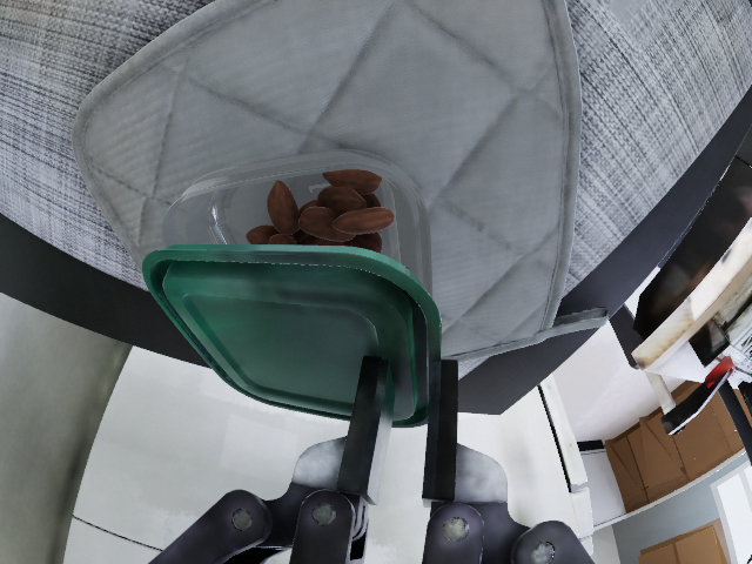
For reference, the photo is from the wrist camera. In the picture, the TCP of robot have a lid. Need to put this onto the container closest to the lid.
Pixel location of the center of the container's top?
[304, 297]

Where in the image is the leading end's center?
[297, 346]

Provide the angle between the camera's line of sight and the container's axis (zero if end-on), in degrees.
45

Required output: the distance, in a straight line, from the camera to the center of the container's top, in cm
11.5 cm

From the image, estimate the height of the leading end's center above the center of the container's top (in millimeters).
14.3

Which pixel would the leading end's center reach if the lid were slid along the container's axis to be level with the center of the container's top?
[302, 314]

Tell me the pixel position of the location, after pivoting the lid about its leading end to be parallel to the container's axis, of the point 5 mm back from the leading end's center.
[296, 358]

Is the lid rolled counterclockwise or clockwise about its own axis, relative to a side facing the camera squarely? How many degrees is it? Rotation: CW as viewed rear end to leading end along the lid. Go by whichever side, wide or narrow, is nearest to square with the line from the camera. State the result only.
29° counterclockwise

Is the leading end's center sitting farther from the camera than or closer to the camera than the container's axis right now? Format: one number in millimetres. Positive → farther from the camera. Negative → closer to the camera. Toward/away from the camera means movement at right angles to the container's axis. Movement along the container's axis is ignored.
8.5

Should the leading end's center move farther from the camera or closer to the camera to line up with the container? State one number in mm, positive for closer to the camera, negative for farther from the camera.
8.5

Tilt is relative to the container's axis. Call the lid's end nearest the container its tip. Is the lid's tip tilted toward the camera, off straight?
Yes.

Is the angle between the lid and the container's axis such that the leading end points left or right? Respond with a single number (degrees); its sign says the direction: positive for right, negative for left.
12

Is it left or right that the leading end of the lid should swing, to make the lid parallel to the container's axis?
Left
